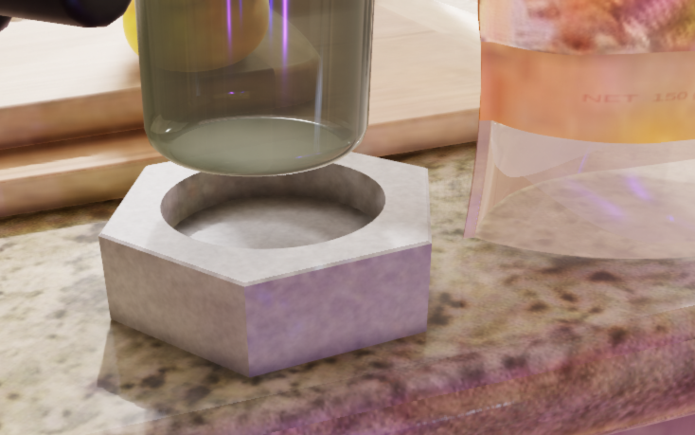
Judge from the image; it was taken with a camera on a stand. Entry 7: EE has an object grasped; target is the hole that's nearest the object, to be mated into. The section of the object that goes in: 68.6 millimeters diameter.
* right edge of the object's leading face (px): (355,142)
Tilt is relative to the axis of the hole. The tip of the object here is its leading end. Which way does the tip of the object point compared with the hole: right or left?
Left
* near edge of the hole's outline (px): (274,248)
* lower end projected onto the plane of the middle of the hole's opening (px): (258,195)
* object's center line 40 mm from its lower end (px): (254,12)
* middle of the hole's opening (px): (271,198)
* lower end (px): (256,144)
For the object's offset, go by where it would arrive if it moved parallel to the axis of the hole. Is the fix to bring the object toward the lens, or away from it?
Toward the lens, 3.5 mm.
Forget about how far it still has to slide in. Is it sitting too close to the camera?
No
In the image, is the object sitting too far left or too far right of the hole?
Left
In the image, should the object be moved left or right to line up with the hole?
Right
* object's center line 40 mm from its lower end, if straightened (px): (250,12)
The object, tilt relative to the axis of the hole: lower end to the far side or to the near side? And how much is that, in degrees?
near side, 1 degree
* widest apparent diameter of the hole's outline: 225 px
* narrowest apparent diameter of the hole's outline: 90 px
